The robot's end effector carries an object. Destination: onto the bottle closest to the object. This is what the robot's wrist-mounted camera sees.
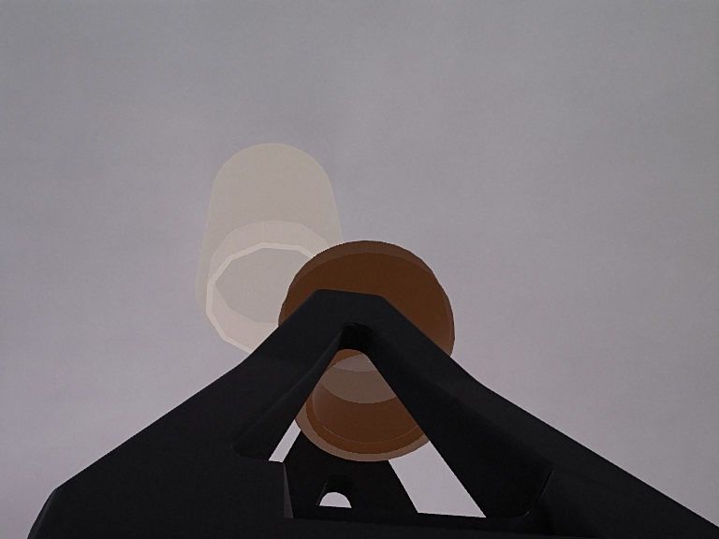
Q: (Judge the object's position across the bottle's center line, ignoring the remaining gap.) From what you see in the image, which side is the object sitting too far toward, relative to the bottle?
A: The right

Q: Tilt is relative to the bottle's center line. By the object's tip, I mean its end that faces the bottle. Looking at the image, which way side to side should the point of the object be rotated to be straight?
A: Left

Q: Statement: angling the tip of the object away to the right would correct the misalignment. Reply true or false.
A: false

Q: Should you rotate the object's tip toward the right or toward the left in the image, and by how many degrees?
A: Toward the left, 5°
